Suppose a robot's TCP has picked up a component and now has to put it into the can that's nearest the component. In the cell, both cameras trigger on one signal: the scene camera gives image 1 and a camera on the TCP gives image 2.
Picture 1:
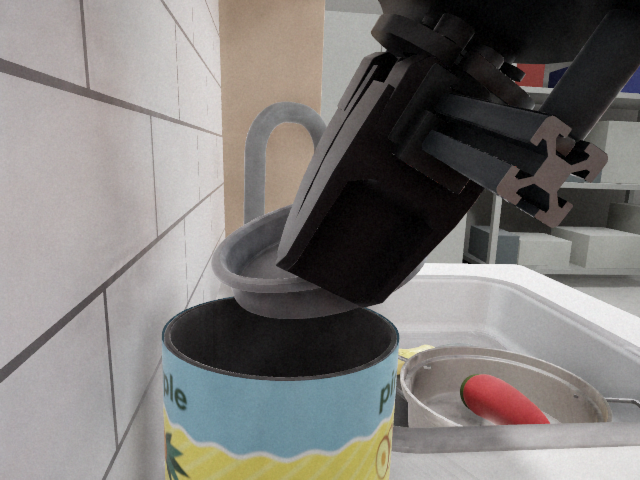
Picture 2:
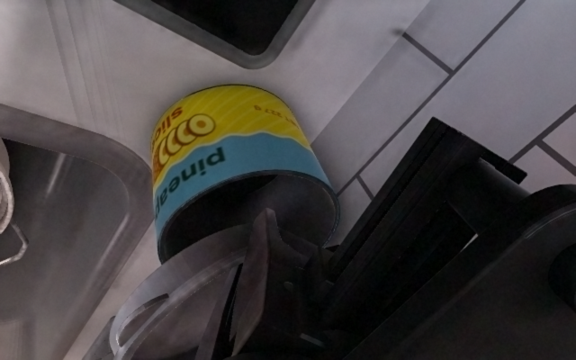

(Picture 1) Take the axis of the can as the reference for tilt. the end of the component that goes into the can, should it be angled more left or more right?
left
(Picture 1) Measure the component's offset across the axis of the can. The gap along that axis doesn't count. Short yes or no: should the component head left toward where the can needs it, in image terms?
Yes
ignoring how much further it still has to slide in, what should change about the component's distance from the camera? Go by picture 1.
make it closer
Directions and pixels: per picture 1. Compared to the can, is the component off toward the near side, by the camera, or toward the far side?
Toward the far side, 13.2 mm.
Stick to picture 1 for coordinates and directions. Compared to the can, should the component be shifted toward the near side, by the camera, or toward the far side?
Toward the near side, 13.2 mm.
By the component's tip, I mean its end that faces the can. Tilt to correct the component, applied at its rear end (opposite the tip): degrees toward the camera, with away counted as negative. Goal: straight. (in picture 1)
-12°
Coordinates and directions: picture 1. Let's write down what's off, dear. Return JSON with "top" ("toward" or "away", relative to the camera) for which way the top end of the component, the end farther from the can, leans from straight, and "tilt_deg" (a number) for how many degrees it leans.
{"top": "toward", "tilt_deg": 12}
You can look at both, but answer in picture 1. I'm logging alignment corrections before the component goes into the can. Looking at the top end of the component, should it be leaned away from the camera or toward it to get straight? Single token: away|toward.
away
